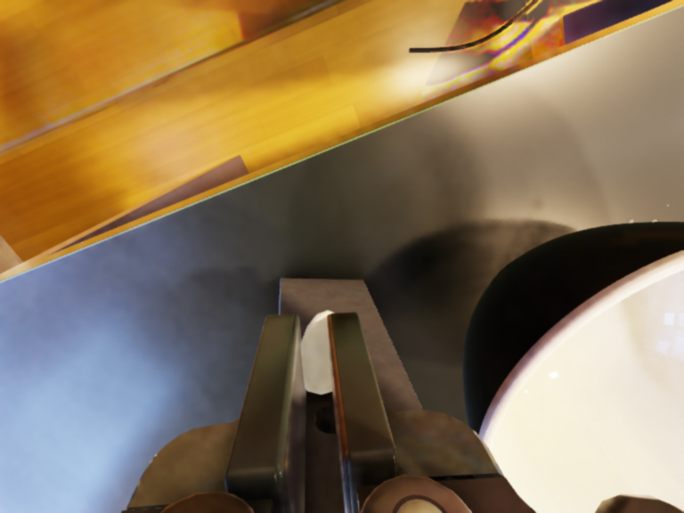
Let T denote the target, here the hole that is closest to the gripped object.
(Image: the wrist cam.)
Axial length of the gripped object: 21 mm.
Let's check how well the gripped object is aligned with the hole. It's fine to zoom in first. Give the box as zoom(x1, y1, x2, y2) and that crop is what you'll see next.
zoom(180, 280, 390, 490)
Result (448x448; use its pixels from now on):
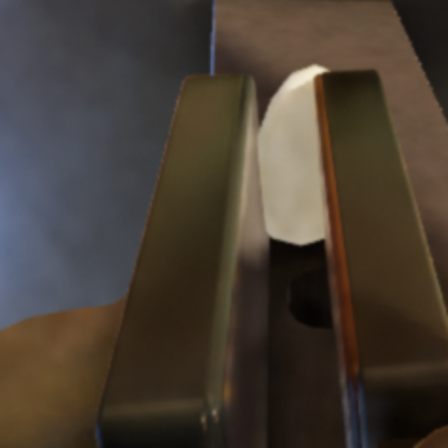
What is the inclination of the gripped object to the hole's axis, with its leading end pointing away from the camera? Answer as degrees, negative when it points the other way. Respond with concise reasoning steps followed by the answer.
If it were straight, the gripped object would be seen about 45° from end-on
It's seen about 52° from end-on
Its back end leans 52 - 45 = 7° further from the camera, so its leading end points nearer to the camera
So: -7
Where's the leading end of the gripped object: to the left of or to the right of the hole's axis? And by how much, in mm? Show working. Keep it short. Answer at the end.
Leading end at x=300, y=243, hole at x=366, y=295
Gap along the axis ≈ 2.9 mm
Pushed straight in, it lands at x=298, y=263
Its miss has a component of 71.2 px to the left
Scale that way ≈ 9.35 px/mm
Offset = 71.2 / 9.35 = 7.6 mm
So: Left, 7.6 mm
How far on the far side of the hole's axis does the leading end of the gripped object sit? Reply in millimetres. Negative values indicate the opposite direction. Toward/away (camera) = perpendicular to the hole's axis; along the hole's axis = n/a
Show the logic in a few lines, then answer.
Leading end at x=300, y=243, hole at x=366, y=295
Gap along the axis ≈ 2.9 mm
Pushed straight in, it lands at x=298, y=263
Its miss has a component of 21.5 px further from the camera
Scale that way ≈ 7.54 px/mm
Offset = 21.5 / 7.54 = 2.9 mm
So: +2.9
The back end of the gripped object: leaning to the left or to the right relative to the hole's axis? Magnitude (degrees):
Left, 1°
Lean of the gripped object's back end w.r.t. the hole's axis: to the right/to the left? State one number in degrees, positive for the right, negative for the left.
-1
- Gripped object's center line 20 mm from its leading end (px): x=315, y=73
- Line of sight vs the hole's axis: 42°
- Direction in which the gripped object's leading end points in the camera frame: [-0.09, 0.96, 0.27]
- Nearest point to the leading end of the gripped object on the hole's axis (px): x=369, y=274
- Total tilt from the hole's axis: 7°
